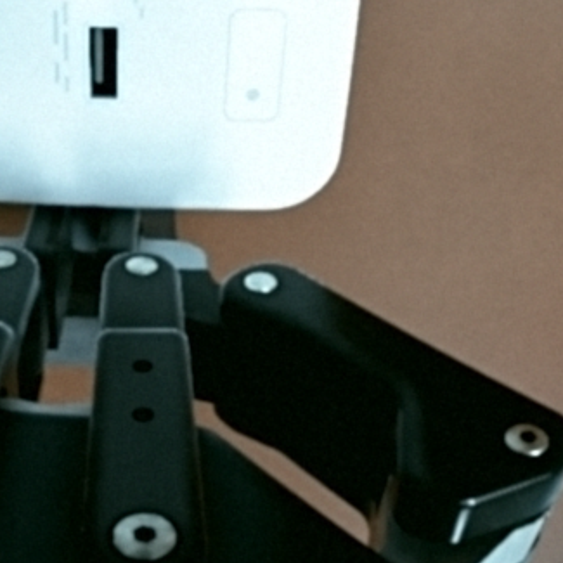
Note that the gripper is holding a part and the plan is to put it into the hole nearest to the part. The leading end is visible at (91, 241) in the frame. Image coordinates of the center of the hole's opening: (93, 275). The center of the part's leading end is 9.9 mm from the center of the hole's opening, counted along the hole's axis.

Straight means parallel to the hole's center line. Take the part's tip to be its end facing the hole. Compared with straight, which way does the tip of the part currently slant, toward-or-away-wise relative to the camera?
Toward the camera
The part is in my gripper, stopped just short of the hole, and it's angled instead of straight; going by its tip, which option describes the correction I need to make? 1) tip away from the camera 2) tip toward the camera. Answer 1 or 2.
1
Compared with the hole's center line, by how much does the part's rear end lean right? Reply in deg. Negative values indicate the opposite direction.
0.6
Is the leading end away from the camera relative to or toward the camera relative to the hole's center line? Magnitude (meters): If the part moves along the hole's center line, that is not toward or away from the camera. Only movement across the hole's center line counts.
away, 0.0002 m
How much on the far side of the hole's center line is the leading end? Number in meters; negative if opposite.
0.0002
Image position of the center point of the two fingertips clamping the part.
(93, 209)
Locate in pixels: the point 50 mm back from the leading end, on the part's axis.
(87, 20)
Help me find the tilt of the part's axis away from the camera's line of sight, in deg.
52.9°
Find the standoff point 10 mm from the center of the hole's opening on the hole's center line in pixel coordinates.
(92, 241)
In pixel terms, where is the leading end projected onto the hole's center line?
(92, 241)
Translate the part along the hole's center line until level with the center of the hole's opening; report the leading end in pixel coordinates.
(92, 274)
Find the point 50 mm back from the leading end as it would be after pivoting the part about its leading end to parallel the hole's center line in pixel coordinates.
(84, 27)
